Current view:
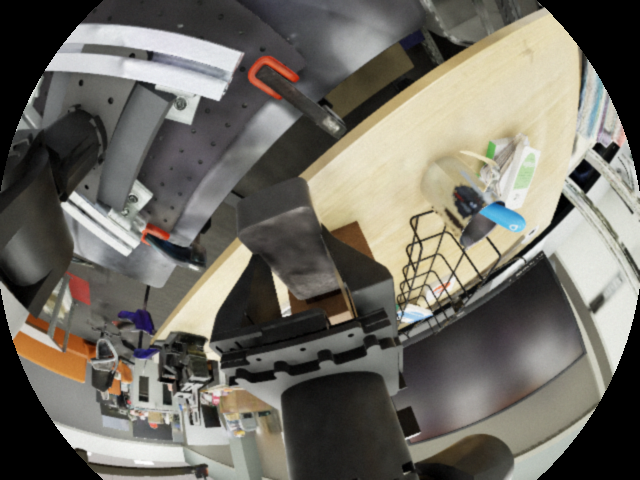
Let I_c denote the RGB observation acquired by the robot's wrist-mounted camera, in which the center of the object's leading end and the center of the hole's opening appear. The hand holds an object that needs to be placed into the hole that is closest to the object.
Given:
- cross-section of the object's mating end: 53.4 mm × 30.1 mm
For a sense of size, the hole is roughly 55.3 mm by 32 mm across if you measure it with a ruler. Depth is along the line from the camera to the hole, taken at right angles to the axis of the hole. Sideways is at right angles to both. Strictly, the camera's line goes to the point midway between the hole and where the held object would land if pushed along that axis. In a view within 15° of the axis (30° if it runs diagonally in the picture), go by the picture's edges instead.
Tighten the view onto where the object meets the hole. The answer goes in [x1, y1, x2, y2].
[210, 170, 390, 350]
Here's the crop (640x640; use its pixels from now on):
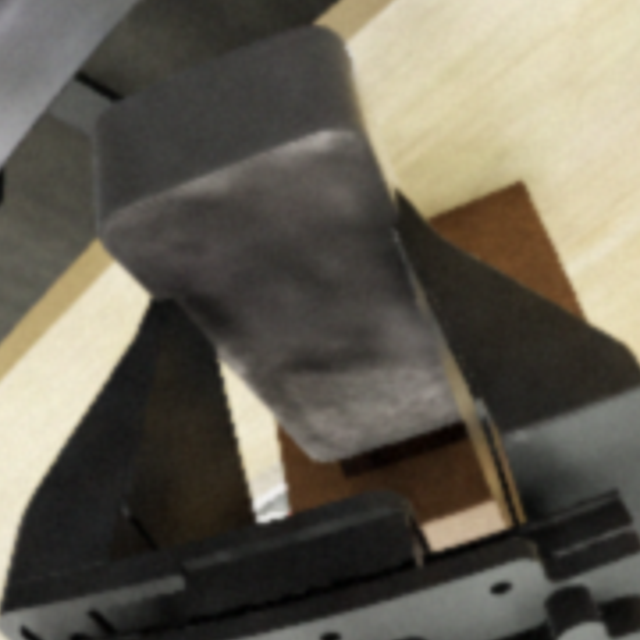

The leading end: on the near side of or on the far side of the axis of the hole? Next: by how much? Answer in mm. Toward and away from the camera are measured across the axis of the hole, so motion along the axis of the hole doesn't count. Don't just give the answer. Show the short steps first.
Leading end at (390, 398), hole at (416, 407)
Gap along the axis ≈ 4.6 mm
Pushed straight in, it lands at (395, 404)
Its miss has a component of 15.3 px to the far side
Scale that way ≈ 2.82 px/mm
Offset = 15.3 / 2.82 = 5.4 mm
So: Far side, 5.4 mm

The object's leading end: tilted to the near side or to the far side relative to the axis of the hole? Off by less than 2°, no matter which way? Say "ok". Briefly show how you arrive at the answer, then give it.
Leading end at (390, 398)
50 mm back along its center line: (340, 322)
If it were straight, that would be at (324, 315)
The difference has a component of 14.6 px to the near side
At about 3.12 px/mm, that's 14.6 / 3.12 = 4.7 mm
Its tail end leans asin(4.7 / 50) = 5° that way, so its leading end points to the far side
So: Far side

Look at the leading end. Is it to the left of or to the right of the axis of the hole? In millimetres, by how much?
Left, 4.7 mm

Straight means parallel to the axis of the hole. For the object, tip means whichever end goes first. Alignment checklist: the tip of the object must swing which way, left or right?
right

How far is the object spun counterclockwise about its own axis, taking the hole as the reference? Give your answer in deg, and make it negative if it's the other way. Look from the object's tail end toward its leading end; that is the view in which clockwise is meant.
+1

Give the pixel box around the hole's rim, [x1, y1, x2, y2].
[326, 334, 507, 475]

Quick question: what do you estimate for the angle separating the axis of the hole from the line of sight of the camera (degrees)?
30°

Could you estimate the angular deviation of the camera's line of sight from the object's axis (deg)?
27°

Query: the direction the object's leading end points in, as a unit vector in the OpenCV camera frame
[0.24, 0.54, 0.81]
